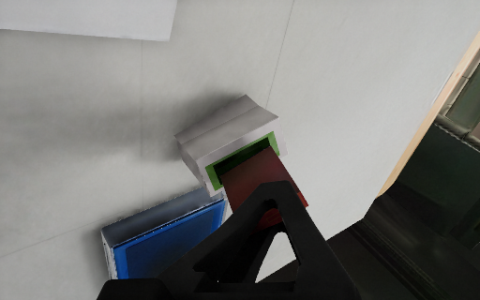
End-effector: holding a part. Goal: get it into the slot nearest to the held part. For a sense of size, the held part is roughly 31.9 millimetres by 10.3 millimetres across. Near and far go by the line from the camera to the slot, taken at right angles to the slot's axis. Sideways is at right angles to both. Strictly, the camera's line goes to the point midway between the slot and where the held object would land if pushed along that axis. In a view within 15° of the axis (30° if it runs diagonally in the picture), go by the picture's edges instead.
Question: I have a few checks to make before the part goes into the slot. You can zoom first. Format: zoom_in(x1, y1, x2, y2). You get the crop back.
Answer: zoom_in(160, 110, 330, 280)
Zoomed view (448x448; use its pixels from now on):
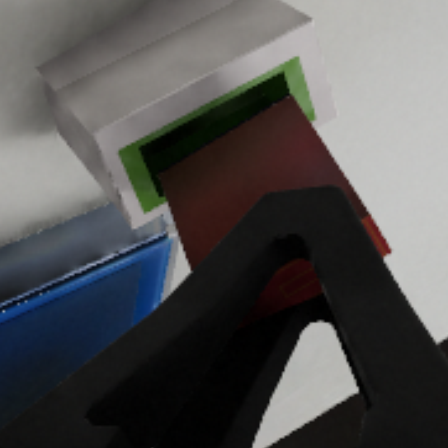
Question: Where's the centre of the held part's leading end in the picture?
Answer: (234, 148)
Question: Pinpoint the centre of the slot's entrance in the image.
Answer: (221, 134)
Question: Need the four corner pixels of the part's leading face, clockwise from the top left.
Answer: (156, 171), (289, 90), (310, 125), (180, 203)
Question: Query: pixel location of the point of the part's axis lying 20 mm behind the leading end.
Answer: (261, 203)
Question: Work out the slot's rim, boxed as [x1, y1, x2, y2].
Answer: [138, 70, 298, 198]
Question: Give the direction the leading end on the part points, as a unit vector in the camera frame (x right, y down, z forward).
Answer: [-0.24, -0.49, 0.84]
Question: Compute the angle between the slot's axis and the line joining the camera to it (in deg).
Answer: 36
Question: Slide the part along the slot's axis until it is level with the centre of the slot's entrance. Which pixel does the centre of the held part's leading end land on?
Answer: (218, 134)
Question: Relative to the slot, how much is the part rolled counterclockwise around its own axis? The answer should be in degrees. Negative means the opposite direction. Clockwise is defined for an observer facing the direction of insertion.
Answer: 12
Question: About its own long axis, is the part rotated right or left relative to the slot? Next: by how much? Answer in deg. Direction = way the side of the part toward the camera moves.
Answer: 12° left
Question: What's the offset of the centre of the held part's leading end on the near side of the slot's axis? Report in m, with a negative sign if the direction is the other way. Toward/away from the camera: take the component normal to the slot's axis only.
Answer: 0.001
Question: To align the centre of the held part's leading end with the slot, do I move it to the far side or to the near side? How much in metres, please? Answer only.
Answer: 0.001 m to the far side
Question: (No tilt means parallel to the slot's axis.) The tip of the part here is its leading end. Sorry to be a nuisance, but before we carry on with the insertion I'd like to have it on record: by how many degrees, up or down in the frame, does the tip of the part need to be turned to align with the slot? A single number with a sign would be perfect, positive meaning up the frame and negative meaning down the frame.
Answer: -12°
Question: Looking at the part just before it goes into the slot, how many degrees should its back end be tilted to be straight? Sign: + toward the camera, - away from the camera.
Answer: -4°
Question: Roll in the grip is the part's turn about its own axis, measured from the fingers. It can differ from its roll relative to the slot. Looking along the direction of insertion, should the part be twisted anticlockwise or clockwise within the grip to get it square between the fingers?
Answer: clockwise
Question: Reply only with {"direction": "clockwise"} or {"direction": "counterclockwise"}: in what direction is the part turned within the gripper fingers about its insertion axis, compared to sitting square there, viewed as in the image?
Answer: {"direction": "counterclockwise"}
